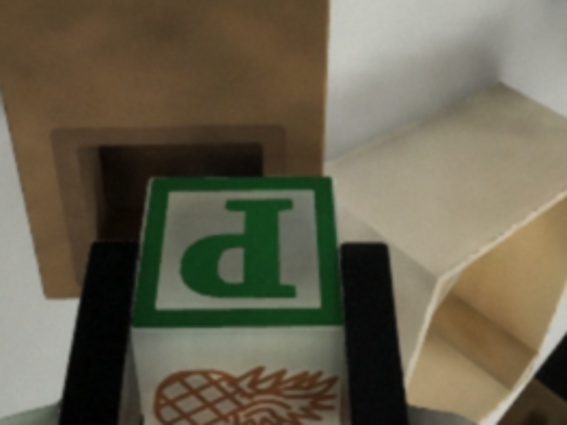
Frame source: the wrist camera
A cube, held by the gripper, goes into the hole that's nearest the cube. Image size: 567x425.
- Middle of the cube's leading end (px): [243, 238]
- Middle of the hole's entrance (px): [175, 211]
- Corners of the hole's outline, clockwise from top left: [75, 146], [263, 142], [264, 269], [95, 273]
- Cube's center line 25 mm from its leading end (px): [240, 369]
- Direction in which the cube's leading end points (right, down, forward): [-0.02, -0.57, 0.82]
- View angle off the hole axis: 45°
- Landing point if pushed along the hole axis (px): [244, 169]
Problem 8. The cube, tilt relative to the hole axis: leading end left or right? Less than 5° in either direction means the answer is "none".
none
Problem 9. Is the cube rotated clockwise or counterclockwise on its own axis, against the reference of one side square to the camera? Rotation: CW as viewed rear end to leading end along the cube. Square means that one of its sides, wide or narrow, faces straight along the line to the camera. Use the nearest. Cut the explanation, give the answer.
Counterclockwise
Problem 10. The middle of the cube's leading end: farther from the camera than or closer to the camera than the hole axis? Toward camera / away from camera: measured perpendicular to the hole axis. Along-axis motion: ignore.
Closer
